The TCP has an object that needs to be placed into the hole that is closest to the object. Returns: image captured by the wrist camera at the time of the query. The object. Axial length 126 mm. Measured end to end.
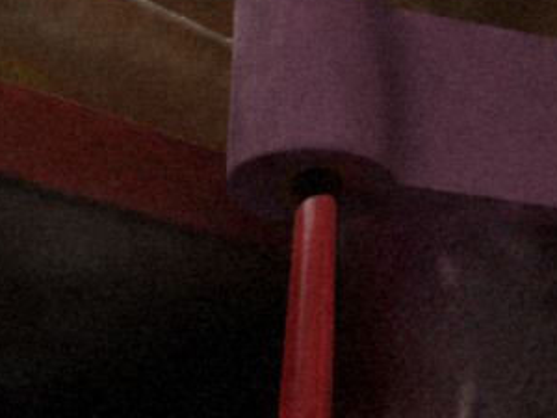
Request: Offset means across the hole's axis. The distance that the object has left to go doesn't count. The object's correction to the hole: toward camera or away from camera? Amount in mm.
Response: Away from camera, 11 mm.

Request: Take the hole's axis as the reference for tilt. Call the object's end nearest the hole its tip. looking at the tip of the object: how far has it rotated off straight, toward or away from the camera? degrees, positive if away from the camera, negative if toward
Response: +8°

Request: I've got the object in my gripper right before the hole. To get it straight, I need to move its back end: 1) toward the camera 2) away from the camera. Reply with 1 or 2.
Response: 2

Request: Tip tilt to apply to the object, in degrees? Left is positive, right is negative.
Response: +3°

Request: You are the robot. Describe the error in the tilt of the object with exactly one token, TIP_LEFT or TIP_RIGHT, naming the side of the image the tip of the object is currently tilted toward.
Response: TIP_RIGHT

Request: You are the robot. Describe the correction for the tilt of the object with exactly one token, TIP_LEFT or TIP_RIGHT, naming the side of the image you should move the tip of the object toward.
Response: TIP_LEFT
